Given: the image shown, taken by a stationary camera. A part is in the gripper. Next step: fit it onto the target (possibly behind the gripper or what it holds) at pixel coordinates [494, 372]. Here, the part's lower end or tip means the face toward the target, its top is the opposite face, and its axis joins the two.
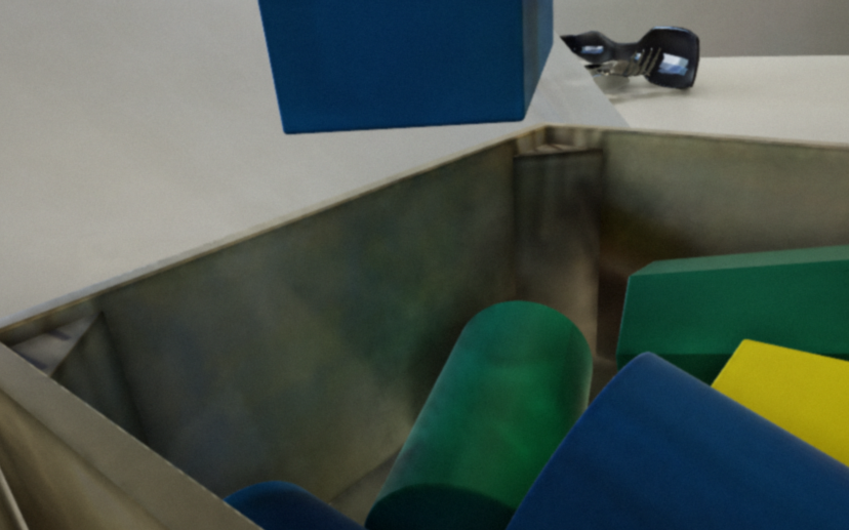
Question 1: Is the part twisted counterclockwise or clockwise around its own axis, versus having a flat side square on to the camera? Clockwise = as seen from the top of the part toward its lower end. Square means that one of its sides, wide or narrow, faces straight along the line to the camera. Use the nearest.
clockwise
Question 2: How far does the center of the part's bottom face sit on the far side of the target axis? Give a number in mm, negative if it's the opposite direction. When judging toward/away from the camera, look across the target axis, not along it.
9.2
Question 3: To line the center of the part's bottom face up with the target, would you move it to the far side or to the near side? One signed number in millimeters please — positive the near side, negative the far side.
9.2
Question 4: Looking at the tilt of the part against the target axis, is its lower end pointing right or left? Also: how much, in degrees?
right, 1.2 degrees
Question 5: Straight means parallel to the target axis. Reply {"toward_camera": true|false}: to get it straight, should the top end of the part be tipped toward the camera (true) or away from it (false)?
{"toward_camera": false}
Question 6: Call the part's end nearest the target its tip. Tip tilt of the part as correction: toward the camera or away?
As correction, the tip should be tilted 1.9° toward the camera.
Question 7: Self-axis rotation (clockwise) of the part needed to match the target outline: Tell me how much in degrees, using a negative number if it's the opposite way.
3.7
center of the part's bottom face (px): [445, 81]
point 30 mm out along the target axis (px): [489, 202]
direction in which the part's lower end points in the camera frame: [0.11, 0.87, 0.48]
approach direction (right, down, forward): [0.09, 0.89, 0.46]
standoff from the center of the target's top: 46.4 mm
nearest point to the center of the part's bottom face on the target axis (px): [486, 87]
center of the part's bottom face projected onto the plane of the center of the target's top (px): [460, 347]
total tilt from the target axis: 2.3 degrees
